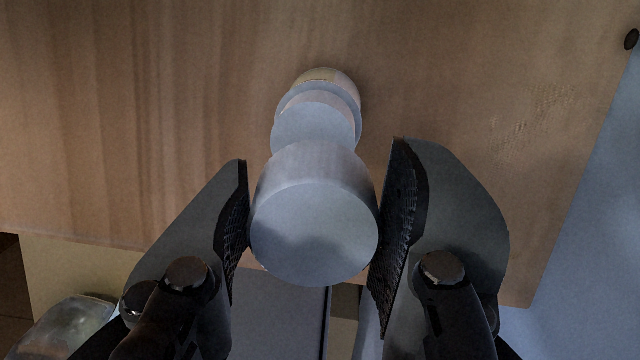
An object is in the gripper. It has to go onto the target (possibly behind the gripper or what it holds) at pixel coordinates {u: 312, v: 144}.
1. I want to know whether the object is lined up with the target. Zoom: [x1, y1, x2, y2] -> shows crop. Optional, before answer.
[190, 50, 420, 280]
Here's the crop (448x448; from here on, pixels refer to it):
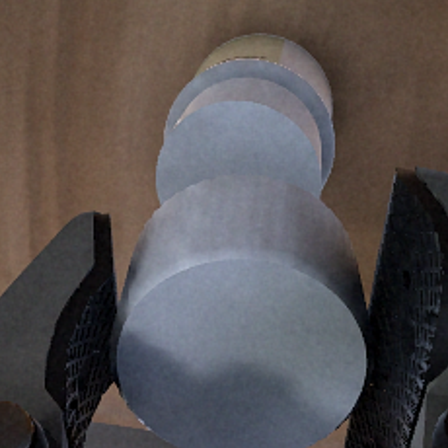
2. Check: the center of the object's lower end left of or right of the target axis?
Right
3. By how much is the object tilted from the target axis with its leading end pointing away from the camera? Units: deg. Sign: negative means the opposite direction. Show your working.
If it were straight, the object would be seen about 25° from end-on
It's seen about 31° from end-on
Its back end leans 31 - 25 = 6° farther from the camera, so its leading end points closer to the camera
Answer: -6
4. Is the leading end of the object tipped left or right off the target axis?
Left
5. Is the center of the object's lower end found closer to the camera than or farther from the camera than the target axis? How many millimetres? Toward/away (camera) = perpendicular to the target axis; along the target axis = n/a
Farther, 5.4 mm
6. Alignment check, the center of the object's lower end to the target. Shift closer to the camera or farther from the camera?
Closer
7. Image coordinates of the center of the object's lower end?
(244, 278)
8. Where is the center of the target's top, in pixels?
(238, 183)
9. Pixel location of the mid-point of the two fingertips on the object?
(246, 235)
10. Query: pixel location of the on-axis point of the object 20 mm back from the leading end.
(242, 350)
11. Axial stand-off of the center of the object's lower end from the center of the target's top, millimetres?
29.7 mm
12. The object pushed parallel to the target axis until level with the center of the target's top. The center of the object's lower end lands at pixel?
(257, 214)
